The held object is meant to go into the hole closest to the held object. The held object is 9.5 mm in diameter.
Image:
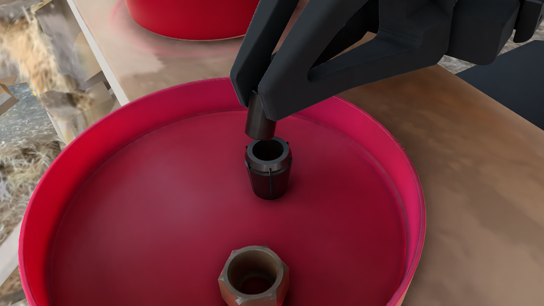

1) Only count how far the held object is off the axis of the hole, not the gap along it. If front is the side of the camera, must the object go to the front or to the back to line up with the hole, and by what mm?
To the front, 2.5 mm.
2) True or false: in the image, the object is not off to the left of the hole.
False
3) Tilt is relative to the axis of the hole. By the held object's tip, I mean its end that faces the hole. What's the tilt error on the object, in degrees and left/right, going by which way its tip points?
12° left
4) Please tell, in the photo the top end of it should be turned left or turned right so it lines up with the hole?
left
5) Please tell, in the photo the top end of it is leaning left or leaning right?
right
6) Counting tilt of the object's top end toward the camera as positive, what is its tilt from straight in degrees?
-16°
